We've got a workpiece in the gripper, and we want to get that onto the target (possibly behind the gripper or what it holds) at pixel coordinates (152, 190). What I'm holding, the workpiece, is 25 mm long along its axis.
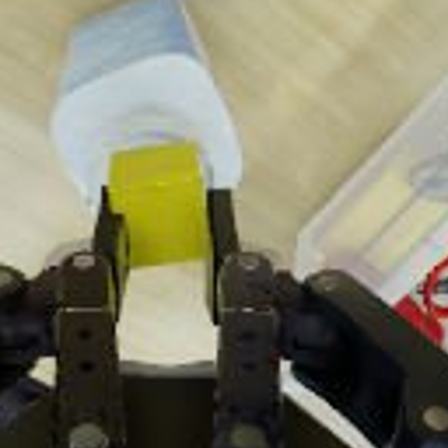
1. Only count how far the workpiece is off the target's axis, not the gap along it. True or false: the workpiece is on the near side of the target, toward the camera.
True
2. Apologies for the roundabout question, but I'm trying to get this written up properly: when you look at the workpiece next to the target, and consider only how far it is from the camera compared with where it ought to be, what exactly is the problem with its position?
It's too close to the camera
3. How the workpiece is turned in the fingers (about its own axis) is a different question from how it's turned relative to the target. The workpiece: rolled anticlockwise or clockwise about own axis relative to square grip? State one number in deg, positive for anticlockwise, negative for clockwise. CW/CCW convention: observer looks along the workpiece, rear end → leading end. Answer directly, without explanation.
8.2
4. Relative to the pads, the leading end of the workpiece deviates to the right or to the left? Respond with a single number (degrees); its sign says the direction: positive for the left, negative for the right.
2.4
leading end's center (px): [157, 183]
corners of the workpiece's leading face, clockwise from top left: [109, 151], [194, 139], [203, 213], [123, 224]
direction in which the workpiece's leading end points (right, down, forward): [-0.03, -0.52, 0.85]
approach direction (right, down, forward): [-0.04, -0.53, 0.85]
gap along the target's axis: 3.0 mm
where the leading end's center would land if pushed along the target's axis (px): [157, 178]
